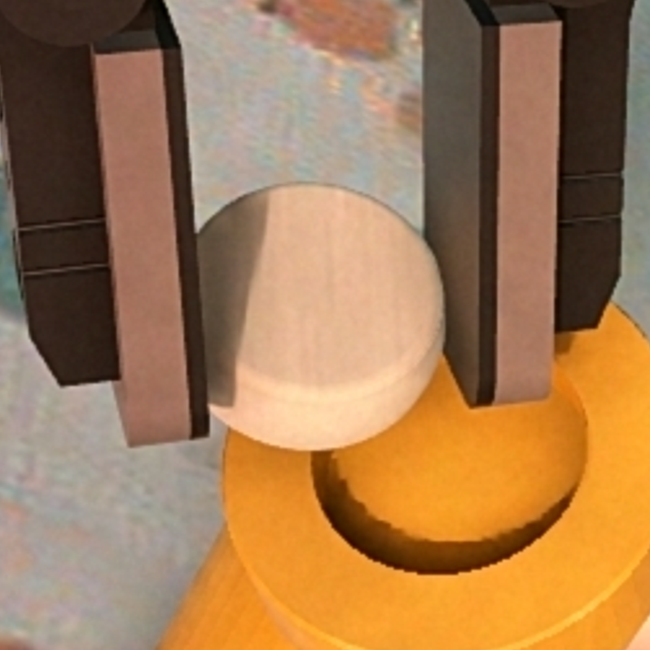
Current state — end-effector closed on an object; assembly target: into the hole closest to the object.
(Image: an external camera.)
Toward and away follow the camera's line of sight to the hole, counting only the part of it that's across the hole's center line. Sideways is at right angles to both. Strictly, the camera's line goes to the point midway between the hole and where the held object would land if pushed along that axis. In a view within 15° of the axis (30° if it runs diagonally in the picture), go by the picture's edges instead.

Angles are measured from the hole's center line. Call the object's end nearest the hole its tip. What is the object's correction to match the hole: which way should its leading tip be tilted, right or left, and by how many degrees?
Right, 15 degrees
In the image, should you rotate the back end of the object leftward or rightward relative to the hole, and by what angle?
Leftward, 15°
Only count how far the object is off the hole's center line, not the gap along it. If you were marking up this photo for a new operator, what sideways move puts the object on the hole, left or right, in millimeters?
Right, 8.7 mm
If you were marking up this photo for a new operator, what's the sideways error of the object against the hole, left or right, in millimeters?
Left, 8.7 mm
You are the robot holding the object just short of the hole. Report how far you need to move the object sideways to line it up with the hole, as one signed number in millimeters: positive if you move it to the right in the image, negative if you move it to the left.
+8.7 mm
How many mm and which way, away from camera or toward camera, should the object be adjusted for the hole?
12.4 mm toward the camera.
